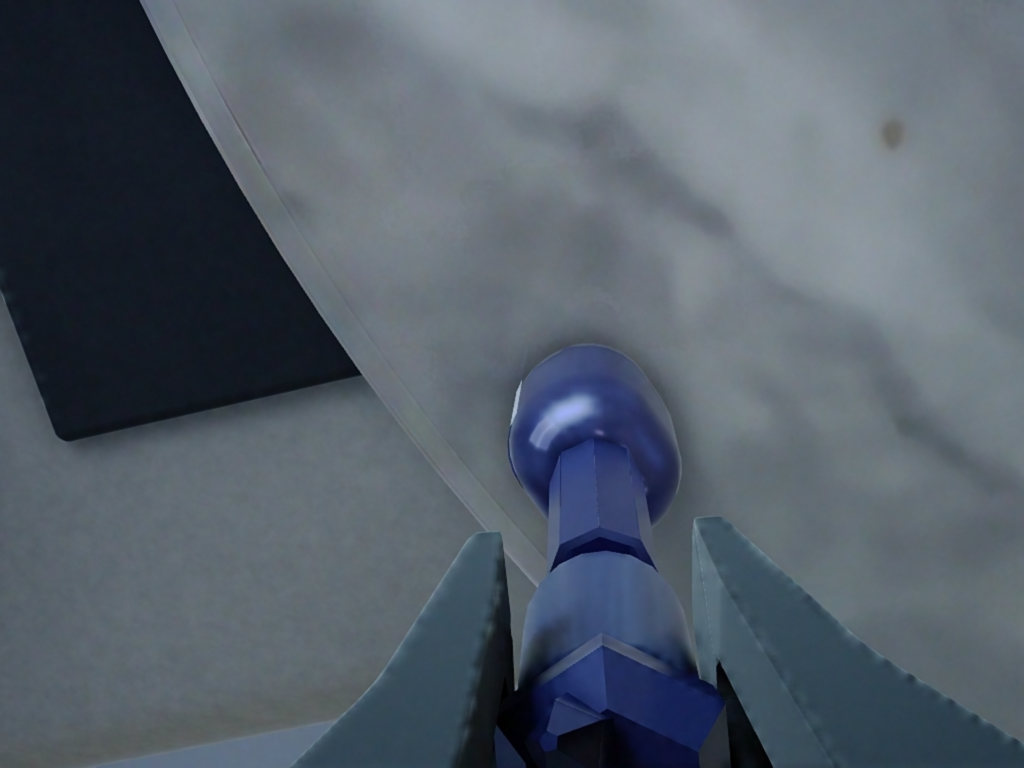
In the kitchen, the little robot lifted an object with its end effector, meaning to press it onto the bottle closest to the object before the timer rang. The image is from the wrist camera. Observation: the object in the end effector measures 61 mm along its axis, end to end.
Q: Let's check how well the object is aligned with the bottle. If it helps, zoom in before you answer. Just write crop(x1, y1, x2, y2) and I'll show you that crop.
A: crop(480, 418, 830, 768)
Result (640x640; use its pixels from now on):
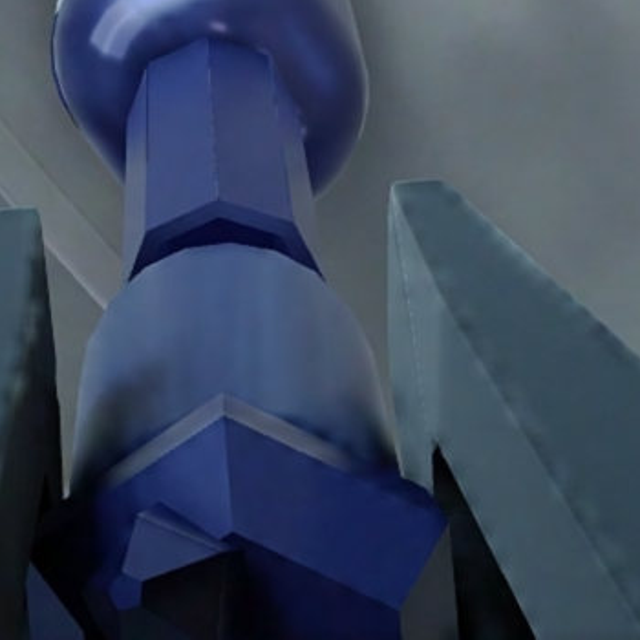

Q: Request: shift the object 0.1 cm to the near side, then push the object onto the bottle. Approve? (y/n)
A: No. That move goes the wrong way. Tilt the object's tail end 14.5° to the far side, pivoting on its leading end. Move the object 0.1 cm to the far side. Then guide it straight on.
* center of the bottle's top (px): (224, 293)
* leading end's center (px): (228, 386)
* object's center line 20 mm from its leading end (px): (233, 471)
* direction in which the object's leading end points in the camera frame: [0.07, -0.04, 1.00]
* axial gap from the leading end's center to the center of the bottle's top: 1.5 cm
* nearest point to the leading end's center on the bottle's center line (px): (228, 393)
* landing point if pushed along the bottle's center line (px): (223, 287)
